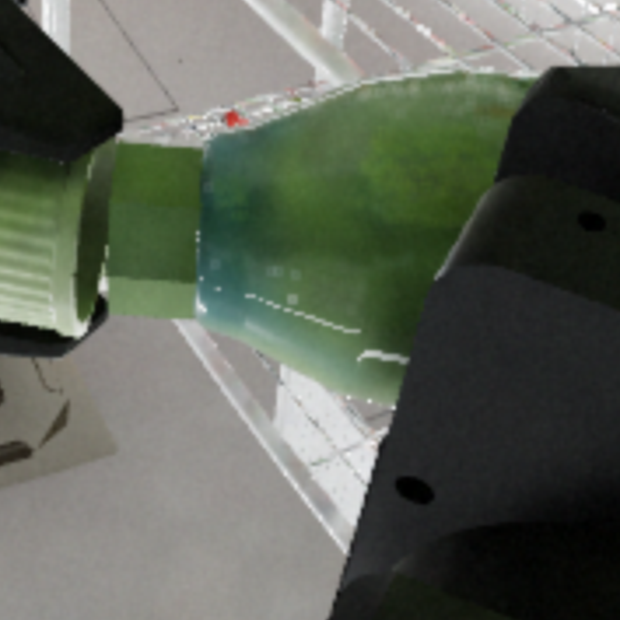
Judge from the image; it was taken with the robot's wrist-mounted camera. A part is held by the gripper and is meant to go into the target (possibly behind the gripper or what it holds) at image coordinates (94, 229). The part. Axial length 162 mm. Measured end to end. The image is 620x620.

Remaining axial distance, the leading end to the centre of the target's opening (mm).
3 mm

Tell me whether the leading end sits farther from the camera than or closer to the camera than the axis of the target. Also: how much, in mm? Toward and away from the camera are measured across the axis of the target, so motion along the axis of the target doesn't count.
Can't tell exactly from this view: somewhere between 12 mm closer and 2 mm farther. A closer look or another angle would help.

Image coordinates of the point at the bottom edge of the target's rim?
(82, 324)

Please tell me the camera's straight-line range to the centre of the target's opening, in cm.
16.0 cm

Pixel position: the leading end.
(114, 222)

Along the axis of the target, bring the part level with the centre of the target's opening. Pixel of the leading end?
(93, 218)

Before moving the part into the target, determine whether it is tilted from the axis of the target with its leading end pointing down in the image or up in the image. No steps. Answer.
down

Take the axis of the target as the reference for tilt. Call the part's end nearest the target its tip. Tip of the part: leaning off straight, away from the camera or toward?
Toward

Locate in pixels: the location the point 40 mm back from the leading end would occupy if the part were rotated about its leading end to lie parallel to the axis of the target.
(387, 257)
